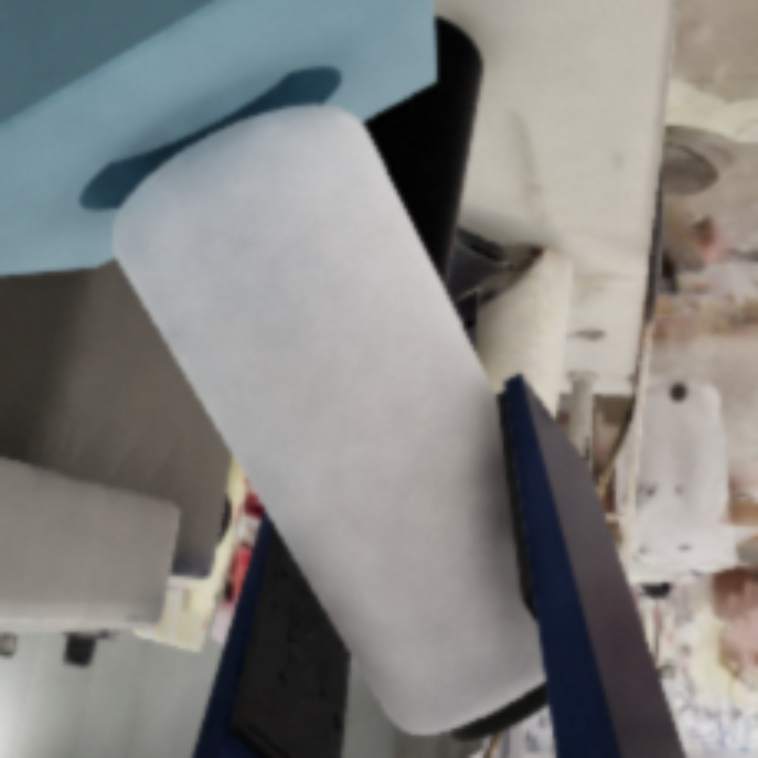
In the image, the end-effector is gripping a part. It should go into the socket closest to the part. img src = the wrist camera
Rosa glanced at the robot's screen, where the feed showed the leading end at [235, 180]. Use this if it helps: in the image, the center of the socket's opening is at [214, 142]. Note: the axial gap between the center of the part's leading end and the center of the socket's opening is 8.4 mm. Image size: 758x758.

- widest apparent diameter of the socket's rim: 292 px
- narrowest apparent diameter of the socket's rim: 65 px
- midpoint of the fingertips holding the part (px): [421, 493]
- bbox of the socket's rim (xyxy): [78, 66, 342, 210]
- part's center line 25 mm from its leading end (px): [292, 285]
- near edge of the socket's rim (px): [197, 109]
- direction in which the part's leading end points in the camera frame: [-0.48, -0.87, 0.13]
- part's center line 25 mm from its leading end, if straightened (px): [293, 289]
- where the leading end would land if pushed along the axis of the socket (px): [215, 142]
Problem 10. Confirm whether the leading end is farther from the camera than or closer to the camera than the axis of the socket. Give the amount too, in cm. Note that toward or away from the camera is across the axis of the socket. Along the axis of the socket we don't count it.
Hard to tell from this view: somewhere between 0.80 cm closer and 0.50 cm farther. I'd look again from closer, or from another side.
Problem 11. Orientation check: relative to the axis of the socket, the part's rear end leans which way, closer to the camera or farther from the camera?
closer
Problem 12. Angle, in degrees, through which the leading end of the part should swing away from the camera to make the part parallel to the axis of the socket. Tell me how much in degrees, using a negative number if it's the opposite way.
-13
